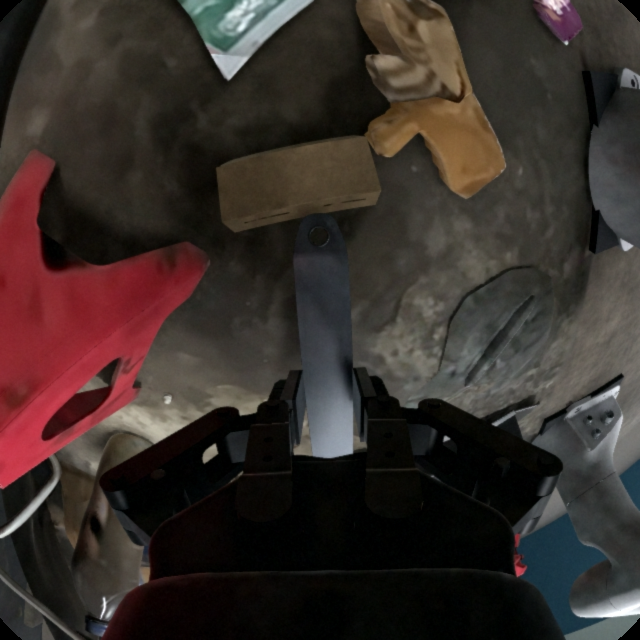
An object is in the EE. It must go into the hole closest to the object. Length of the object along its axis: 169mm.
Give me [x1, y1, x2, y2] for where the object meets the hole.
[160, 130, 410, 380]
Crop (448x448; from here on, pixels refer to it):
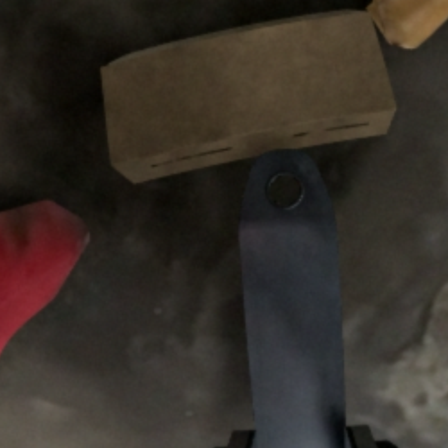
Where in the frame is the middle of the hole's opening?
(327, 129)
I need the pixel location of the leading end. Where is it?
(282, 149)
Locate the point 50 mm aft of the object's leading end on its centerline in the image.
(294, 335)
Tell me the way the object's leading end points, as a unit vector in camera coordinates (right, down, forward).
[-0.07, -0.98, -0.20]
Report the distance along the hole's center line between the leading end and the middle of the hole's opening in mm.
3.3 mm
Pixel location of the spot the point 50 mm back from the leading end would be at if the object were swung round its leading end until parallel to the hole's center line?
(318, 336)
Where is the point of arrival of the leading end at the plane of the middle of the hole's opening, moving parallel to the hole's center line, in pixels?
(279, 137)
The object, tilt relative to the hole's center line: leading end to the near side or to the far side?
Near side
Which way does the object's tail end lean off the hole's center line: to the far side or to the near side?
Far side
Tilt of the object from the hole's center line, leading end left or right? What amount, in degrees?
Right, 8 deg
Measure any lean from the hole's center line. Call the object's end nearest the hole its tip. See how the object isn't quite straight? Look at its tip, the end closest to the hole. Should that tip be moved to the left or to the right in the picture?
Left
